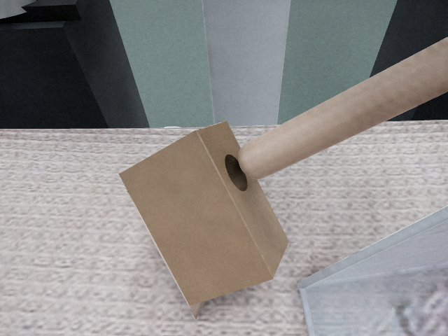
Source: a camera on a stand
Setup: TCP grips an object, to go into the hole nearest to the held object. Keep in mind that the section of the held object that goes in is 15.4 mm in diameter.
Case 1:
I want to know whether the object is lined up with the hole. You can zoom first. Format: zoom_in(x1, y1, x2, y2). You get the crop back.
zoom_in(170, 50, 370, 250)
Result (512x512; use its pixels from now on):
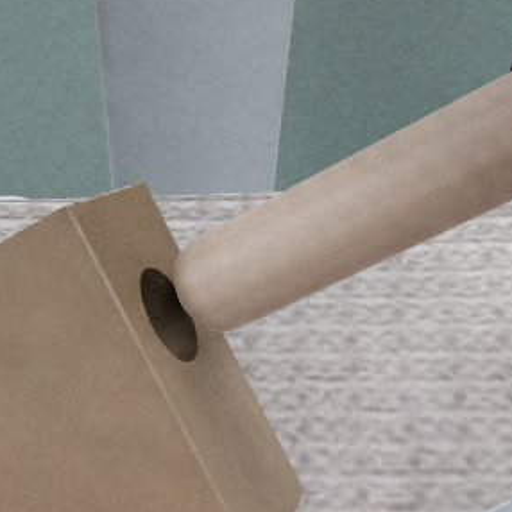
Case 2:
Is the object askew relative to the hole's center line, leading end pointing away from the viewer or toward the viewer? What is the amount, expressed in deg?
0.9° away
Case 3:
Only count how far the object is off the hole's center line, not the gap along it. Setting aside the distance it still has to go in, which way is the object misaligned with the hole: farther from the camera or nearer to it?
Nearer
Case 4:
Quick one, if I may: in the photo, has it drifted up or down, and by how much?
Up, 1.1 mm
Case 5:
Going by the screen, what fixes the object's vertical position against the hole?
Bring it lower
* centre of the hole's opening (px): (169, 314)
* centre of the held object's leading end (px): (188, 297)
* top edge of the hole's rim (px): (147, 267)
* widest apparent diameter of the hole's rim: 104 px
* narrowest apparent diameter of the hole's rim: 40 px
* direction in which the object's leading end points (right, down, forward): [-0.81, 0.41, 0.43]
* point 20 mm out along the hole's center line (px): (280, 261)
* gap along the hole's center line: 4.8 mm
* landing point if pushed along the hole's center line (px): (162, 310)
